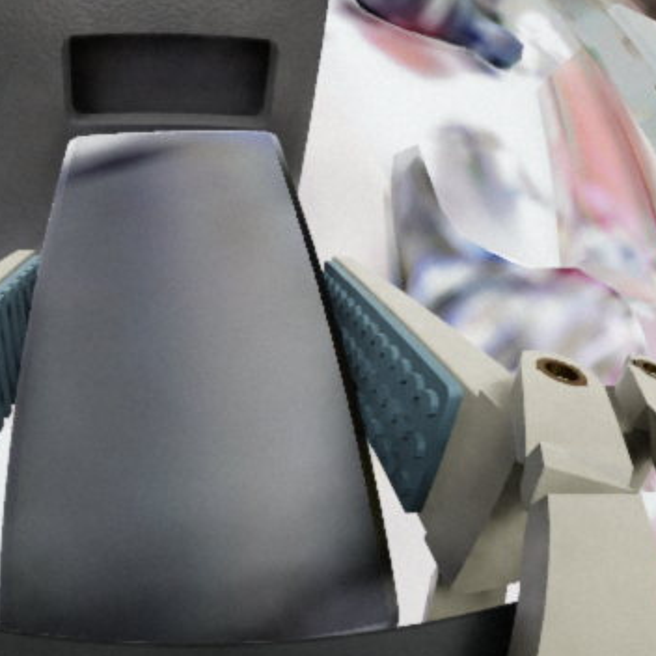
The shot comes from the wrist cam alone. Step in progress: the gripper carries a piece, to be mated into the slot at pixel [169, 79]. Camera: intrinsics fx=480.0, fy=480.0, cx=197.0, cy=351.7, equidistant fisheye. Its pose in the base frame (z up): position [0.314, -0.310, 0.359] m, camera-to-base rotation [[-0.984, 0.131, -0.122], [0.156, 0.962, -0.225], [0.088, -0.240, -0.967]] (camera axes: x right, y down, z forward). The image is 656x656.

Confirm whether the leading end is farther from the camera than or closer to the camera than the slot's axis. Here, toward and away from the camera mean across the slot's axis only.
farther
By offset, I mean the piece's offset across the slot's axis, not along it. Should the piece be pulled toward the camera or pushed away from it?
pulled
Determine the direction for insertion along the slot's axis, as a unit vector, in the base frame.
[-0.12, -0.85, -0.52]
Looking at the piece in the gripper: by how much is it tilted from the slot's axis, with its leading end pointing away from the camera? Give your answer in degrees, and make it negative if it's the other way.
-12
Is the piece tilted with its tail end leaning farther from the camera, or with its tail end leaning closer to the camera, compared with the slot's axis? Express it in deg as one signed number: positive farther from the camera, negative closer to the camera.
12
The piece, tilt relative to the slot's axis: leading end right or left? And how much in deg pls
0 deg
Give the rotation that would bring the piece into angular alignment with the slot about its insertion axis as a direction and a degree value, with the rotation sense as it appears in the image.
clockwise 2 deg
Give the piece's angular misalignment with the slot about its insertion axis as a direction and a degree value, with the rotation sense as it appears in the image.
anticlockwise 2 deg
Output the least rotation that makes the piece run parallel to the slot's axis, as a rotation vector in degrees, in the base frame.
[11, -1, -1]
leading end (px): [173, 165]
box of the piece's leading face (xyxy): [71, 129, 274, 203]
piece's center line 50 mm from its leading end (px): [180, 308]
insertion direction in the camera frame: [-0.06, -0.70, 0.71]
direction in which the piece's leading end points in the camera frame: [-0.06, -0.83, 0.55]
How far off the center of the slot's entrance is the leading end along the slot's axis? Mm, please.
Hard to tell when looking along the axis: about 0 to 8 mm. A look from the side would settle it.
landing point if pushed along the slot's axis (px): [173, 159]
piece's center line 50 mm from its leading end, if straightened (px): [177, 270]
